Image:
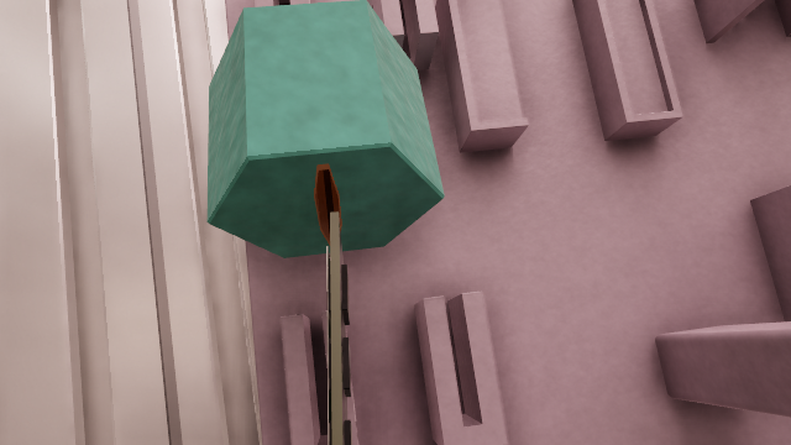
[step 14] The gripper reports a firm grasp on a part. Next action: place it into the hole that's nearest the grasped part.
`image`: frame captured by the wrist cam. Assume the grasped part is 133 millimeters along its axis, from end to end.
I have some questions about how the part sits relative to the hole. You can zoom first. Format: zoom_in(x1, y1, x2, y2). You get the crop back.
zoom_in(130, 15, 560, 445)
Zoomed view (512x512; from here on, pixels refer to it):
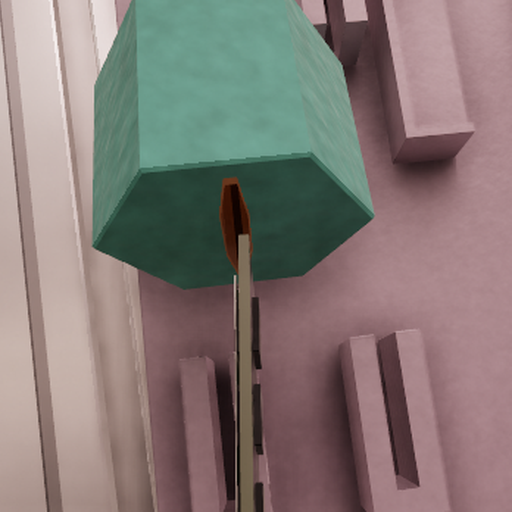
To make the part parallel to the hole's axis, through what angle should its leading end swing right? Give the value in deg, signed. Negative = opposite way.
-4.8
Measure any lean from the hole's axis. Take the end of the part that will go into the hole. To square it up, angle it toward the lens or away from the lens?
Away from the lens
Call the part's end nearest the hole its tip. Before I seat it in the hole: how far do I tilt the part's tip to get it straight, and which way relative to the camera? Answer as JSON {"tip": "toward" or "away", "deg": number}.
{"tip": "away", "deg": 2.4}
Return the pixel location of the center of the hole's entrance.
(237, 233)
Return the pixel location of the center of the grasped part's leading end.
(248, 274)
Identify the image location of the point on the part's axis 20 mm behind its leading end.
(250, 390)
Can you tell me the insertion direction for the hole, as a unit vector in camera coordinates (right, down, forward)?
[-0.15, -0.88, 0.45]
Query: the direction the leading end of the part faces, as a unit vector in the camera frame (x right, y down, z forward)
[-0.06, -0.91, 0.42]
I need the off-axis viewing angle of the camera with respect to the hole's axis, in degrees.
61.3
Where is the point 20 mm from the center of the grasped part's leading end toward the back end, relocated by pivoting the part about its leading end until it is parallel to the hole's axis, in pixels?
(260, 388)
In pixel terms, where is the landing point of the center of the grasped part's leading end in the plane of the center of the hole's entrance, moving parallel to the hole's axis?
(243, 232)
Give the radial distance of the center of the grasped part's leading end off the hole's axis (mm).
1
